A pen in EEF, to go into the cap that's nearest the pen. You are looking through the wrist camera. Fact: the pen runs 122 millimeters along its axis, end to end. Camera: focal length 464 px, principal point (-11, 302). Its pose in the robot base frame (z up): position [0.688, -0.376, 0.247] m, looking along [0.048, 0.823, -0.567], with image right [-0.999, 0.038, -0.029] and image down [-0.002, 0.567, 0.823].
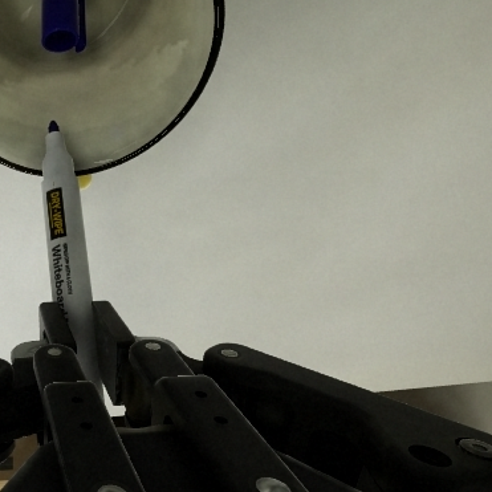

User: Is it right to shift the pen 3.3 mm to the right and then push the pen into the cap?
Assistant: Not yet. Tilt the pen's rear end 5° to the left and 8° away from the viewer, pivoting on its leading end. Then make that move, and guide it straight in.

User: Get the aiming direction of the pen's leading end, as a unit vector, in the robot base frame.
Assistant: [0.08, -0.35, -0.93]

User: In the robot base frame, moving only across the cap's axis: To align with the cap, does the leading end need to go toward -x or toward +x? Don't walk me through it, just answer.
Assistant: -x

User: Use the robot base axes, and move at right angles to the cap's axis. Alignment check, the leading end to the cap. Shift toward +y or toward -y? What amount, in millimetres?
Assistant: 0.2 mm -y

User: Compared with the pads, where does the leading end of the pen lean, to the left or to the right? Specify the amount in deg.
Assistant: 1° left

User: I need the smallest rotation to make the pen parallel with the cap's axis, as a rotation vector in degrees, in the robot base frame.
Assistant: [-8, 4, -2]
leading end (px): (52, 120)
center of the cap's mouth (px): (60, 41)
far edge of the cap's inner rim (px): (60, 51)
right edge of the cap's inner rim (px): (76, 39)
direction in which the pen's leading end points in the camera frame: [-0.06, -0.97, 0.24]
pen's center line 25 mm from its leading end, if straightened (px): (53, 179)
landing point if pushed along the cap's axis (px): (52, 41)
